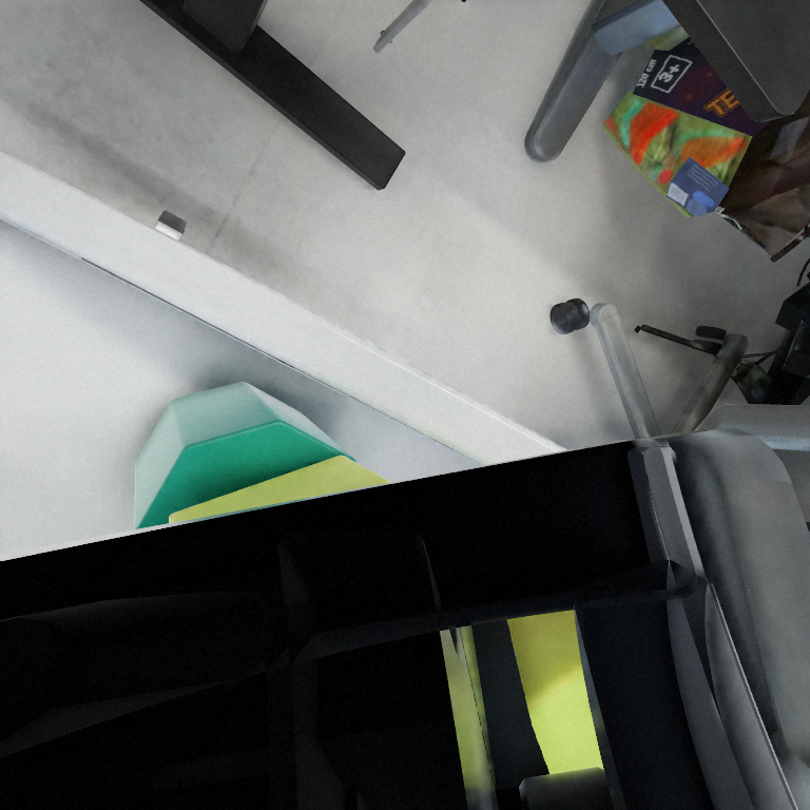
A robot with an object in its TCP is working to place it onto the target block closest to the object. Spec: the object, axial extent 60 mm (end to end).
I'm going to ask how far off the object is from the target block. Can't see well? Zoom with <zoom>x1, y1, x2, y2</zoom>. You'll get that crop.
<zoom>0, 330, 460, 790</zoom>
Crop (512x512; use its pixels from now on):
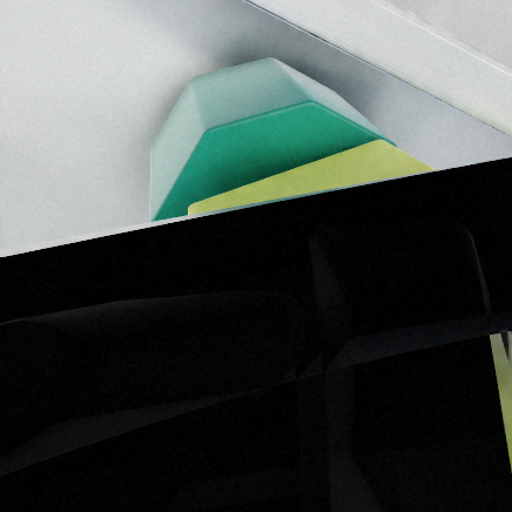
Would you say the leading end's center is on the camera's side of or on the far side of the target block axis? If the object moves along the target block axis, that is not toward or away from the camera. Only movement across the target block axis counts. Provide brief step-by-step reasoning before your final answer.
Leading end at [311, 259], target block at [293, 233]
Gap along the axis ≈ 2.6 mm
Pushed straight on, it lands at [308, 252]
Its miss has a component of 23.0 px away from the camera
Scale that way ≈ 6.0 px/mm
Offset = 23.0 / 6.0 = 3.8 mm
Answer: Far side
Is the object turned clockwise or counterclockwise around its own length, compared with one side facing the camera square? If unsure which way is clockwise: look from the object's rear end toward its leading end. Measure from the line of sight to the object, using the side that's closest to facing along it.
Clockwise
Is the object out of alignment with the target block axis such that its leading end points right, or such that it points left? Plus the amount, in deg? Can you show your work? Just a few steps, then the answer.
Leading end at [311, 259]
10 mm back along its center line: [337, 288]
If it were straight, that would be at [327, 292]
The difference has a component of 10.6 px right
At about 7.79 px/mm, that's 10.6 / 7.79 = 1.4 mm
Its rear end leans asin(1.4 / 10) = 8° that way, so its leading end points left
Answer: 8° left
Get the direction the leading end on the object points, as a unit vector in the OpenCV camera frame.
[-0.52, -0.17, 0.83]
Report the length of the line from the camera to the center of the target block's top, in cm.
10.4 cm
